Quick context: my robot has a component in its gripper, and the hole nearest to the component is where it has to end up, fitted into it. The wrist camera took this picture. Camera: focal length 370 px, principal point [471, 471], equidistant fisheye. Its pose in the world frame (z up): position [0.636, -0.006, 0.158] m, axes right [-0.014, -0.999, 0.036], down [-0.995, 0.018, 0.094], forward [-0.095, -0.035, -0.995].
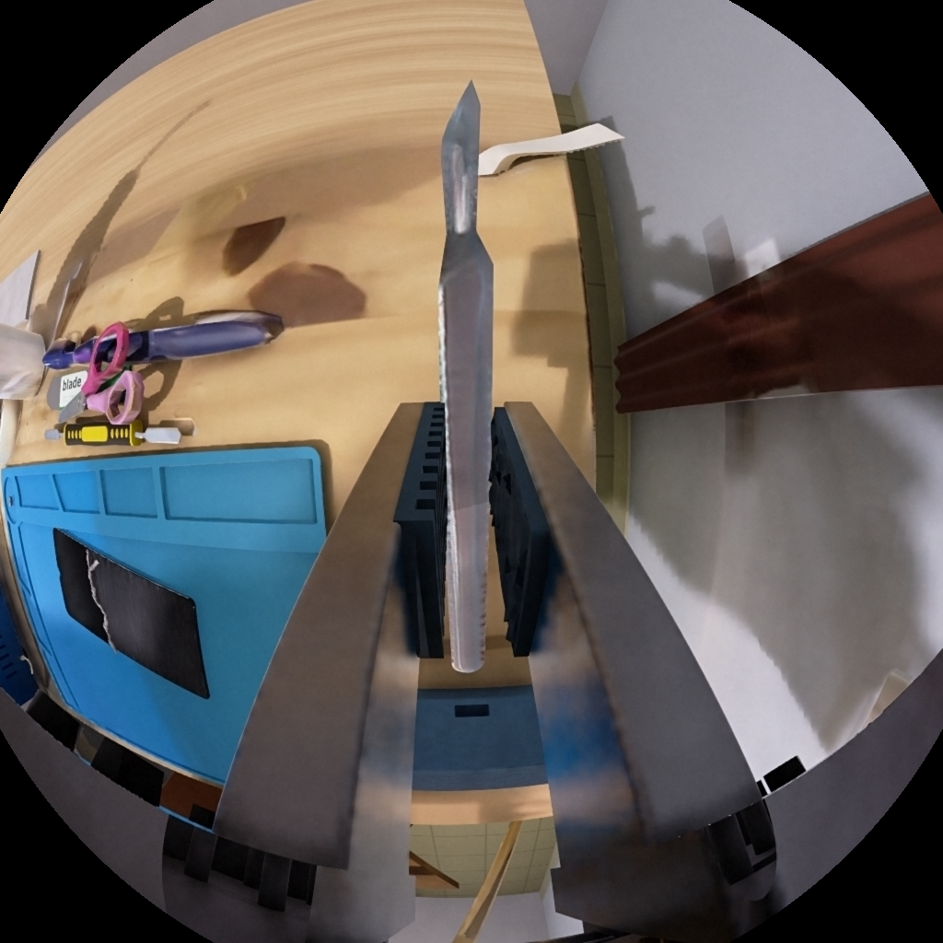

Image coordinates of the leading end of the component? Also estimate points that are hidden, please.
[467, 670]

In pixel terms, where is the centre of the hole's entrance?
[471, 710]

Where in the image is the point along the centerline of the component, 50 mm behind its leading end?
[465, 542]

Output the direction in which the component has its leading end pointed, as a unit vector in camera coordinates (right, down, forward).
[0.00, 0.92, 0.39]

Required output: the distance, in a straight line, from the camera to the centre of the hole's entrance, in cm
15.0 cm

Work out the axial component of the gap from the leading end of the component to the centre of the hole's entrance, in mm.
32 mm

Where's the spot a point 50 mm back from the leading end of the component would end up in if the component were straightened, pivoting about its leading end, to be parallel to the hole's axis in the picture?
[465, 547]

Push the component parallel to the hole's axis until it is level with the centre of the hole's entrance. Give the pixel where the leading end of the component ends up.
[467, 714]

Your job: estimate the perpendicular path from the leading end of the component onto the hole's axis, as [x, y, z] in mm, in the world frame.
[0.6, -1.6, -1.6]

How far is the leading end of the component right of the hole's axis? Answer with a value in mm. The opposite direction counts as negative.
-2

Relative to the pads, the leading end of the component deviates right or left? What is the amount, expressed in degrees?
0°

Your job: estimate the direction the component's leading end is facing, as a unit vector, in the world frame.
[-0.95, 0.00, -0.31]

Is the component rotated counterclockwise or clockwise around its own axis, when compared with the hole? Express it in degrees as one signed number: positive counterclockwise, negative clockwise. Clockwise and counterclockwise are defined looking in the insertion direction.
-1

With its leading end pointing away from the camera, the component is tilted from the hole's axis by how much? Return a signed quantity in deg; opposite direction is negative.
-3

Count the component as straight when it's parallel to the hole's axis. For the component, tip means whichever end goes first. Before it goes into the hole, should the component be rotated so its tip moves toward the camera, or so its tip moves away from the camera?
It should be rotated so its tip moves away from the camera.

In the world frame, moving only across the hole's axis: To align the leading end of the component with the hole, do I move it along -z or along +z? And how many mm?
-z, 2 mm

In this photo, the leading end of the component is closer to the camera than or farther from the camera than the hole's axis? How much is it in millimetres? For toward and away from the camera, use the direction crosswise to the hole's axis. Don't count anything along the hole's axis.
closer, 2 mm

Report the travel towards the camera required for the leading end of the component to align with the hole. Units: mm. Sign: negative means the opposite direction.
-2

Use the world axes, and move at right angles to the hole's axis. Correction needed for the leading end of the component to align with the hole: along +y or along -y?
-y

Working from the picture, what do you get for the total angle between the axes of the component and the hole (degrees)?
3°
